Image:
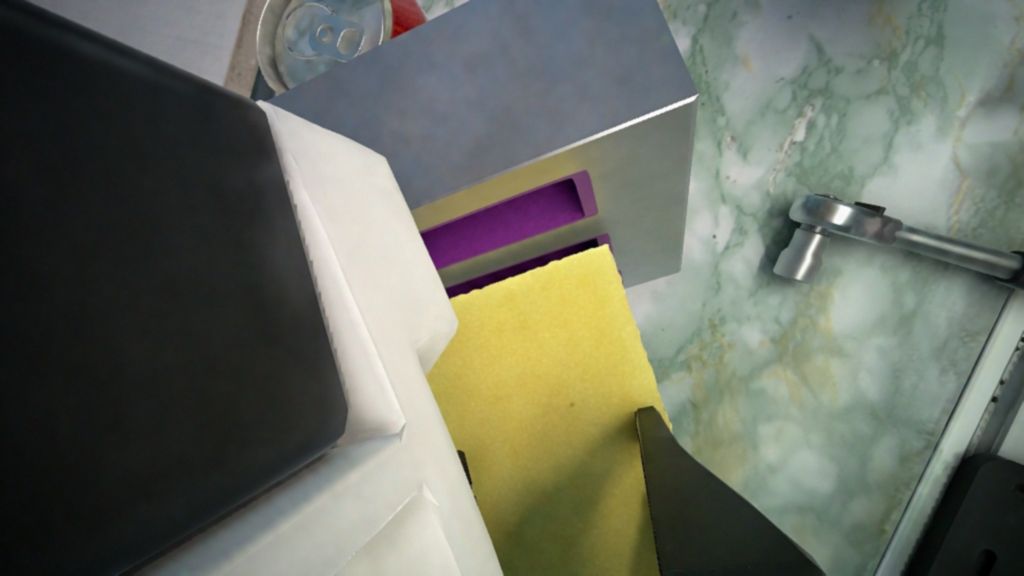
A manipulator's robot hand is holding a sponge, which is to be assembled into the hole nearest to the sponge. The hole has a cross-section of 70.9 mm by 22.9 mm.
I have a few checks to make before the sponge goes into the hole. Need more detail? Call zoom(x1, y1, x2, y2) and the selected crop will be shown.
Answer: zoom(290, 76, 790, 576)
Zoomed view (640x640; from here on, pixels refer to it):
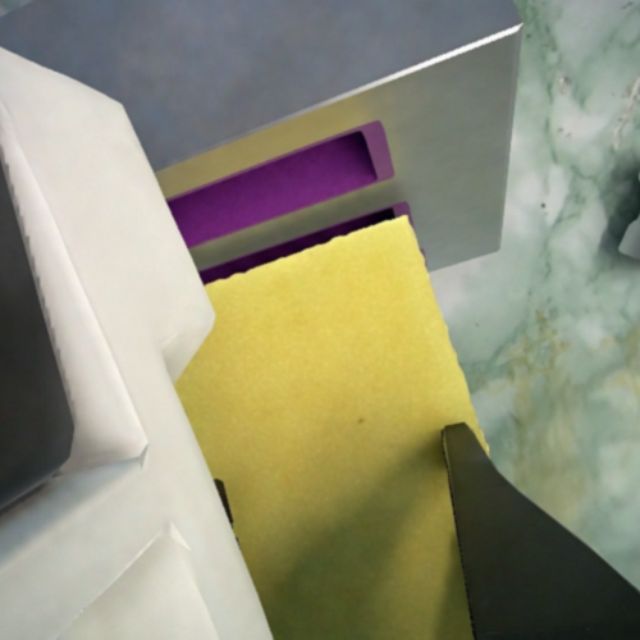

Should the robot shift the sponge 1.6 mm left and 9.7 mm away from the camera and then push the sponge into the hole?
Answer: Not yet. Swing the sponge's back end 3 deg left and 11 deg toward the camera, pivoting on its leading end. Then make that move, and push it straight in.

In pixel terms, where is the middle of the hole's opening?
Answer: (272, 263)

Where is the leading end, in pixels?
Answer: (278, 264)

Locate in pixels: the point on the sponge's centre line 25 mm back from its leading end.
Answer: (307, 359)

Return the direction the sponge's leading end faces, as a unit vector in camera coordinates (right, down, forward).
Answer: [-0.29, -0.95, 0.13]

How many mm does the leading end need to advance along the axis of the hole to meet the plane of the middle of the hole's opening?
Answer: 4.0 mm

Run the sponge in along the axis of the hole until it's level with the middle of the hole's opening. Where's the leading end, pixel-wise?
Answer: (275, 249)

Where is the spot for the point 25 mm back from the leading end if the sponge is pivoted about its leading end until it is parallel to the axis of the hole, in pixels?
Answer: (301, 359)
